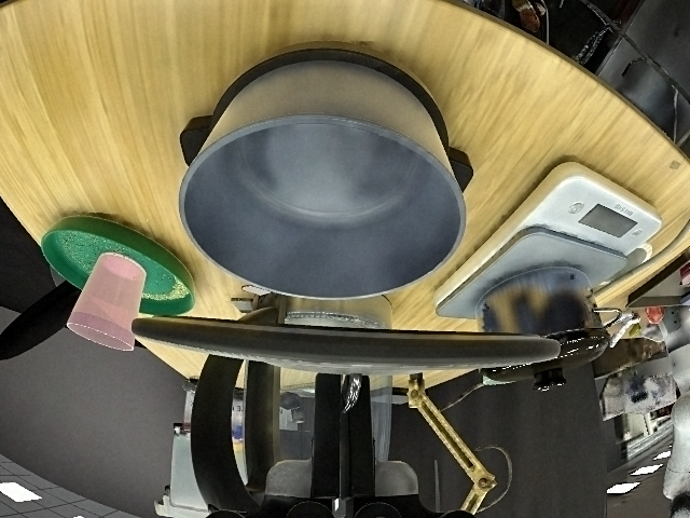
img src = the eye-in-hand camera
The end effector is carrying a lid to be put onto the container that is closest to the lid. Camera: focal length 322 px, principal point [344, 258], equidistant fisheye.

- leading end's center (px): [345, 339]
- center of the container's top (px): [320, 240]
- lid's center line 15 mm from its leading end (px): [343, 387]
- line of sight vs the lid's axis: 88 degrees
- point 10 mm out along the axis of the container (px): [318, 260]
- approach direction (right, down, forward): [0.02, -0.85, 0.52]
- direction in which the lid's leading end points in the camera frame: [0.05, -0.96, 0.27]
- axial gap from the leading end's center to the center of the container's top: 48.0 mm
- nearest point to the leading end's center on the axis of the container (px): [312, 352]
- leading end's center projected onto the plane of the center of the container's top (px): [348, 215]
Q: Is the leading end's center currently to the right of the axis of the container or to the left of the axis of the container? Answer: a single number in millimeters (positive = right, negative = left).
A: 10.9
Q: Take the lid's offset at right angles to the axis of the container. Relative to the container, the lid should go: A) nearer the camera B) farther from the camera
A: B
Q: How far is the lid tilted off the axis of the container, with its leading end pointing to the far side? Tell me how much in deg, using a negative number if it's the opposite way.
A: -16
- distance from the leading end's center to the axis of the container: 20.7 mm
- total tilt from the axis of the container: 16 degrees
